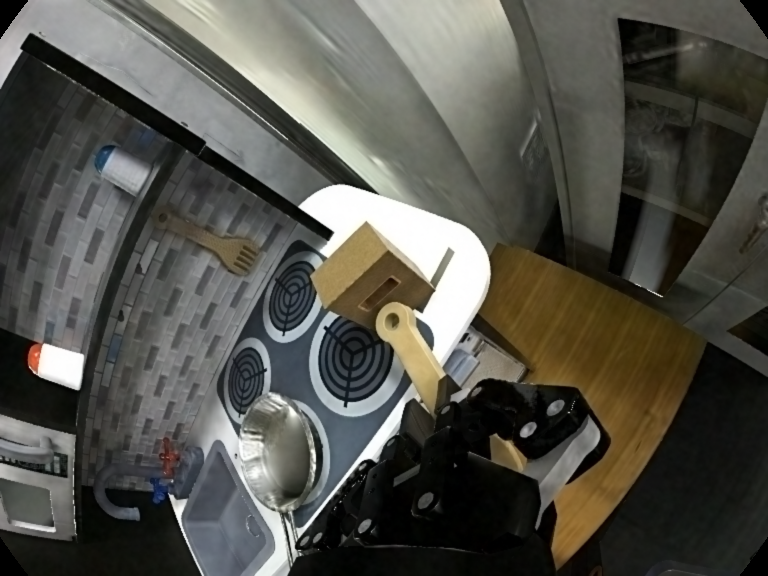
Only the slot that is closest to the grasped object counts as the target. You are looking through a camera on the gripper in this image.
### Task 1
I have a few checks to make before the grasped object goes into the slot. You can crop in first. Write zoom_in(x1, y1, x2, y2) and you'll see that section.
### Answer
zoom_in(290, 240, 460, 410)
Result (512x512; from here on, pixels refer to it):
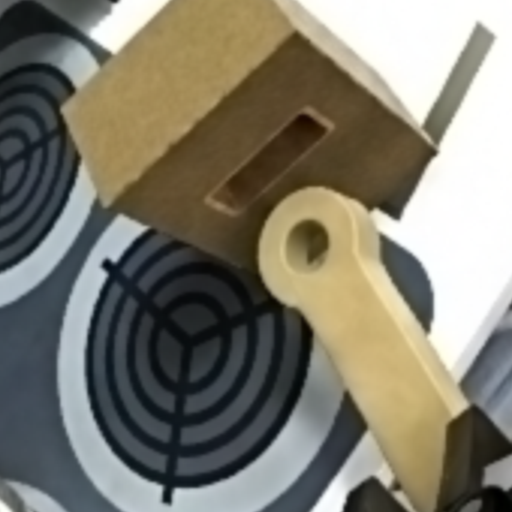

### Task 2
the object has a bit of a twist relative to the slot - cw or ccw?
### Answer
ccw

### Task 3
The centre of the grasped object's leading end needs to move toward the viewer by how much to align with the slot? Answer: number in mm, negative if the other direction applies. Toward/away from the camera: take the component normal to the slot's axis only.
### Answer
6.8

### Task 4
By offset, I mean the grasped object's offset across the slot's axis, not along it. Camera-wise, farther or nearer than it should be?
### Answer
Farther

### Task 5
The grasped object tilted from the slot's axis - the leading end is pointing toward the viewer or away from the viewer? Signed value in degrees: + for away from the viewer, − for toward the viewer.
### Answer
1.2

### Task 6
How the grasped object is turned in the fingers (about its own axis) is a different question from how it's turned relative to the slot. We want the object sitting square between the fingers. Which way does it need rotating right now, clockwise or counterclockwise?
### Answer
It needs rotating clockwise, by 3.7°.

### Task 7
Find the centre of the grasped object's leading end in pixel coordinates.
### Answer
(290, 207)

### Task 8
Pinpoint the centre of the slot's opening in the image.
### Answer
(269, 163)

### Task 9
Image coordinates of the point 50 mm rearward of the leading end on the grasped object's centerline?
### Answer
(388, 369)

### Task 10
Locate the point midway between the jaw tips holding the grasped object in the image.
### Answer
(446, 482)

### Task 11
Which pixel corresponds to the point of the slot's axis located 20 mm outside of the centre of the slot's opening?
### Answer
(306, 222)

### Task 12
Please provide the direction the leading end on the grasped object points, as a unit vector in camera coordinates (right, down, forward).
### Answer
[-0.42, -0.67, 0.62]

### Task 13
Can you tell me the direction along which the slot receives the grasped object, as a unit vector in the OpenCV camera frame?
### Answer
[-0.44, -0.67, 0.60]

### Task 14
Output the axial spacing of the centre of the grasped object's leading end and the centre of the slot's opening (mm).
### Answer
9.6 mm

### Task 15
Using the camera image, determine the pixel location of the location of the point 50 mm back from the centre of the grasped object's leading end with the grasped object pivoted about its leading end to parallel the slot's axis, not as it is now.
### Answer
(391, 369)

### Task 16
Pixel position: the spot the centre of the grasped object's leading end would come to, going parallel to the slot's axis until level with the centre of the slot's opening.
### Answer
(273, 179)
